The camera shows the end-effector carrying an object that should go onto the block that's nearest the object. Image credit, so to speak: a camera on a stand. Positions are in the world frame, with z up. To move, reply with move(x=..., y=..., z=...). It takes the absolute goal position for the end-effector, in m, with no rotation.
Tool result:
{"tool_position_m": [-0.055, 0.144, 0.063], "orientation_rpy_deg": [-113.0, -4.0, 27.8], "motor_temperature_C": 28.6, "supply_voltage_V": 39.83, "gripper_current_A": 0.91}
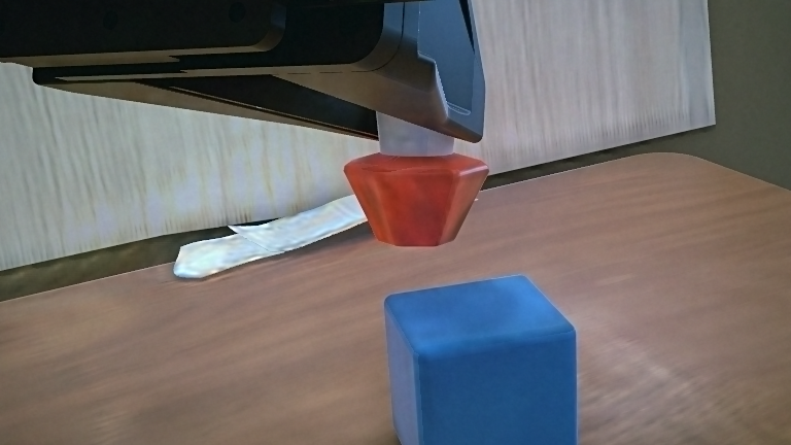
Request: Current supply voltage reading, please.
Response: 39.83 V

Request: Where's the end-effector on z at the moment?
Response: 0.063

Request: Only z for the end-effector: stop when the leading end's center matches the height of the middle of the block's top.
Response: move(x=-0.055, y=0.144, z=0.054)
